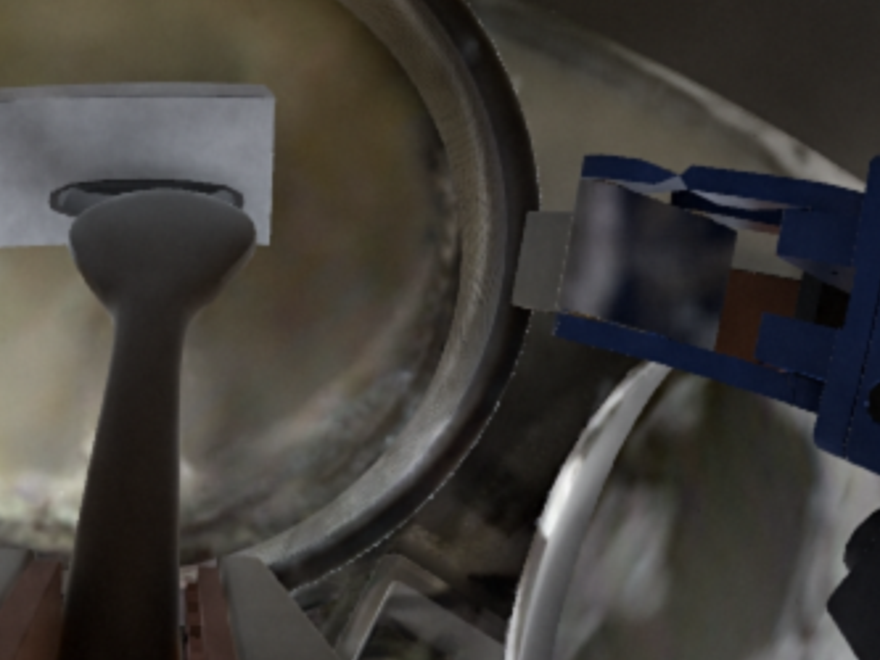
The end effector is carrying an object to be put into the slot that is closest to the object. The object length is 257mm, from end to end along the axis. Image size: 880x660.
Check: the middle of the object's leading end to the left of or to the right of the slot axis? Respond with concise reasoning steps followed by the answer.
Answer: Leading end at (167, 196), slot at (146, 200)
Gap along the axis ≈ 0.2 mm
Pushed straight in, it lands at (167, 196)
Its miss has a component of 21.2 px to the right
Scale that way ≈ 4.42 px/mm
Offset = 21.2 / 4.42 = 4.8 mm
So: Right
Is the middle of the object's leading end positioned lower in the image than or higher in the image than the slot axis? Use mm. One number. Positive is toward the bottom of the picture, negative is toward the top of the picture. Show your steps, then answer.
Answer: Leading end at (167, 196), slot at (146, 200)
Gap along the axis ≈ 0.2 mm
Pushed straight in, it lands at (167, 196)
Its miss has a component of 3.2 px toward the top of the picture
Scale that way ≈ 4.07 px/mm
Offset = 3.2 / 4.07 = 0.8 mm
So: -0.8
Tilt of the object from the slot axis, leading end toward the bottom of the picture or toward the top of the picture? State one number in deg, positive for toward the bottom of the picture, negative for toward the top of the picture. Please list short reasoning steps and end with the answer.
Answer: Leading end at (167, 196)
50 mm back along its center line: (160, 268)
If it were straight, that would be at (164, 246)
The difference has a component of 22.0 px toward the bottom of the picture
At about 4.98 px/mm, that's 22.0 / 4.98 = 4.4 mm
Its tail end leans asin(4.4 / 50) = 5° that way, so its leading end points toward the top of the picture
So: -5
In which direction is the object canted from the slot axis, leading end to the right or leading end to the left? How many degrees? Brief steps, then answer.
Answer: Leading end at (167, 196)
50 mm back along its center line: (160, 268)
If it were straight, that would be at (164, 246)
The difference has a component of 3.5 px to the left
At about 5.41 px/mm, that's 3.5 / 5.41 = 0.6 mm
Its tail end leans asin(0.6 / 50) = 1° that way, so its leading end points to the right
So: 1 degree right
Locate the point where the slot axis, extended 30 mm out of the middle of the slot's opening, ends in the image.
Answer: (141, 227)
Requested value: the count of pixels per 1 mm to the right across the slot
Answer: 4.4
